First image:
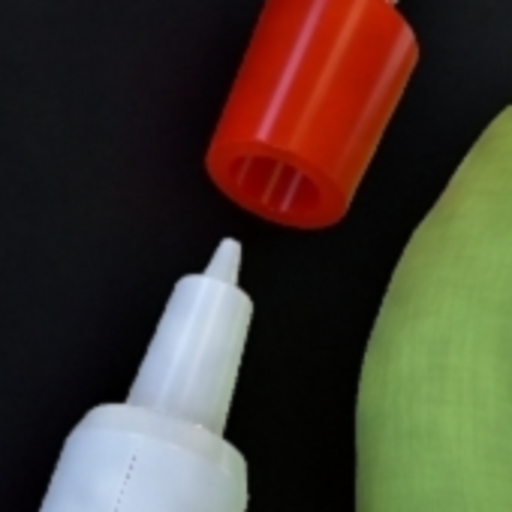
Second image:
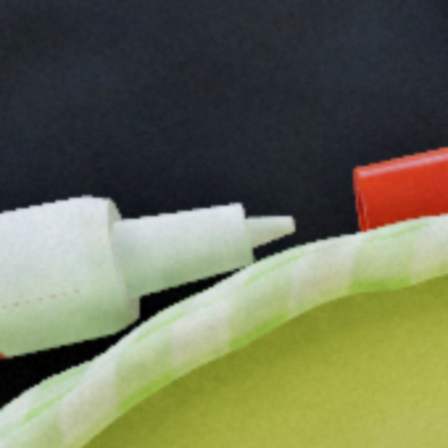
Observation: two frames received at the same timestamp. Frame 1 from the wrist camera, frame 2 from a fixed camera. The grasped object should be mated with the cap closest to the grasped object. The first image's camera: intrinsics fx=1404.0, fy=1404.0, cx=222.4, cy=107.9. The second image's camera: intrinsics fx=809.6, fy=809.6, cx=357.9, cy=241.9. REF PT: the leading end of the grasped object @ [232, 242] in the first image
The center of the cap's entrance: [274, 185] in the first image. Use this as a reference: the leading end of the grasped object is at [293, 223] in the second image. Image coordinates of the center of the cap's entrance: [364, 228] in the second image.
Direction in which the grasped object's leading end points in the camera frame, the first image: [0.29, -0.80, 0.52]
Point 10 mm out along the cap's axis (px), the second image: [289, 241]
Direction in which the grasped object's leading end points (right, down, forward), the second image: [0.97, -0.21, 0.13]
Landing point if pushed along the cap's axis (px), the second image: [361, 212]
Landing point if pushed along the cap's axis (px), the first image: [262, 172]
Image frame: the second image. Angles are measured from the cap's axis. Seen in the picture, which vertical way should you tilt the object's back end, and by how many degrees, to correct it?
Up, 2°
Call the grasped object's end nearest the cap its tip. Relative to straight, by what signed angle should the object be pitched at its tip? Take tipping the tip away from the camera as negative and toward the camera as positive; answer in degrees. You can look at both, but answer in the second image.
+4°
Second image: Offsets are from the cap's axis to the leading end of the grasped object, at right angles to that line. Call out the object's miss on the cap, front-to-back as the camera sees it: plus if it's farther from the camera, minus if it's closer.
+0.6 mm
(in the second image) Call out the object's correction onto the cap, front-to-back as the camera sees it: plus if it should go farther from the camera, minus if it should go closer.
-0.6 mm
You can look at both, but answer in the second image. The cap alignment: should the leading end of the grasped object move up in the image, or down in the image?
Down
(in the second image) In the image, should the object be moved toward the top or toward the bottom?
Bottom
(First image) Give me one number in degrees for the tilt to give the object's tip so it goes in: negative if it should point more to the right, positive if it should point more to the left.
-5°
